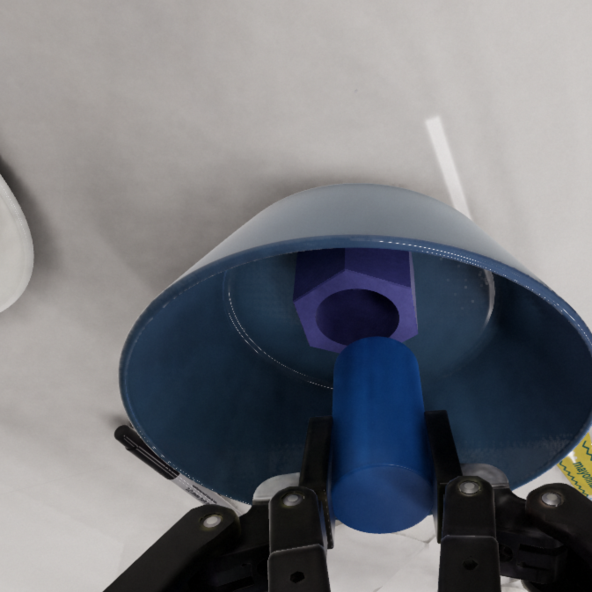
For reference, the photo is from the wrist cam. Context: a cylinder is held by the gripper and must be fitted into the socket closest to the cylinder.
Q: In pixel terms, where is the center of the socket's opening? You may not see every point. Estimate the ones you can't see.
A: [357, 319]

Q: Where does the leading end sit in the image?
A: [376, 370]

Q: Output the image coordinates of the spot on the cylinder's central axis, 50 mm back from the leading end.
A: [381, 475]

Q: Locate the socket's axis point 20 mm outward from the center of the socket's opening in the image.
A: [357, 362]

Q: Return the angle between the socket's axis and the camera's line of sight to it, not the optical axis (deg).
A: 47.0°

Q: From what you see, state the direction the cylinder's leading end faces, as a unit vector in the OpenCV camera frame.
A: [-0.06, -0.64, 0.77]

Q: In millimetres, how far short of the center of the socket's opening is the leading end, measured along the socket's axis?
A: 19.5 mm

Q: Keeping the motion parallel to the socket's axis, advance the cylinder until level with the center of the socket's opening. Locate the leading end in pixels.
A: [375, 329]

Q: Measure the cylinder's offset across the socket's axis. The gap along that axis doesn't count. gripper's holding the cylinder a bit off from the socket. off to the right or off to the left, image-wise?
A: to the right

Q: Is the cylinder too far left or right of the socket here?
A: right

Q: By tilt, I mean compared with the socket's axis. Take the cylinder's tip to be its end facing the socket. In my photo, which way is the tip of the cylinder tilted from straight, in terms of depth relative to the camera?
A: Away from the camera

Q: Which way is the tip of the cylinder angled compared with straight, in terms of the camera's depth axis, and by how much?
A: Away from the camera, 14.0°

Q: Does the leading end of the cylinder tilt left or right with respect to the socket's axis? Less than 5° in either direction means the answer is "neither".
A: neither

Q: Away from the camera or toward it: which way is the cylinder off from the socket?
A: away

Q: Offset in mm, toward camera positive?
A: -5.4 mm
